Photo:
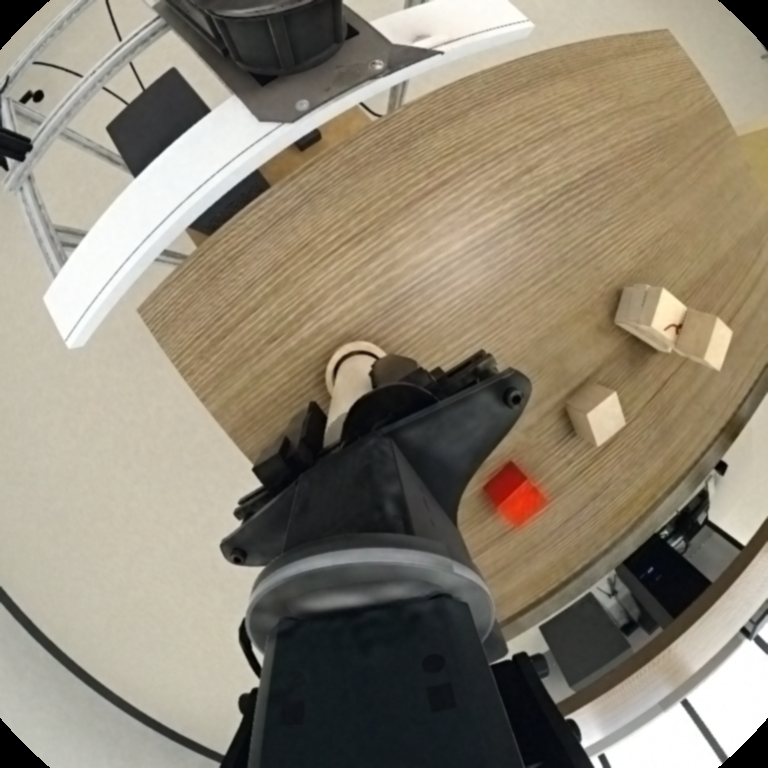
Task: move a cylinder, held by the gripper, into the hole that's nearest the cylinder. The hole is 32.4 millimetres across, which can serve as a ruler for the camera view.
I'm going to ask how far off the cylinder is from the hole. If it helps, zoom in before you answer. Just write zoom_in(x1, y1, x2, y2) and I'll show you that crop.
zoom_in(300, 320, 420, 440)
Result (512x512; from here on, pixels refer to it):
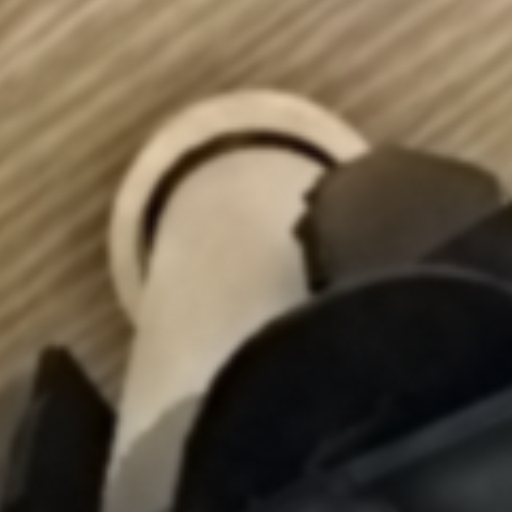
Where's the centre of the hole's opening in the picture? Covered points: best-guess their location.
(255, 248)
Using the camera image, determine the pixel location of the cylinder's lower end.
(261, 251)
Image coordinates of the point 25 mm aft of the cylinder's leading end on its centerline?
(263, 304)
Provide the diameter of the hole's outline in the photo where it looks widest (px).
237 px
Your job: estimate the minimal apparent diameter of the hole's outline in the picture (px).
230 px
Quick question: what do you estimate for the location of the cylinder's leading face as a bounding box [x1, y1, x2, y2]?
[154, 147, 366, 352]
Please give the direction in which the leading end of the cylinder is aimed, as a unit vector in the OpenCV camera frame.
[-0.08, -0.27, 0.96]
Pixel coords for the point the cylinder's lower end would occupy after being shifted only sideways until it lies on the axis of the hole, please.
(255, 250)
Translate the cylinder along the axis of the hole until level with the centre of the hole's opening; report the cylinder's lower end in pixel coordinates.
(261, 248)
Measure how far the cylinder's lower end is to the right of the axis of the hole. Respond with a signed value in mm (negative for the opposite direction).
0.7
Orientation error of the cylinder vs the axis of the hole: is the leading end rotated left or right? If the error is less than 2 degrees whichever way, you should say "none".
none
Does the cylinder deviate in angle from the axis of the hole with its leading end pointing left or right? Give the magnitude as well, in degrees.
Left, 1 degree
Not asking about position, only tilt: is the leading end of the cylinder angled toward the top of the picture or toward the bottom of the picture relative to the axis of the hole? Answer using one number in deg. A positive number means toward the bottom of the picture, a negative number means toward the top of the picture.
-3
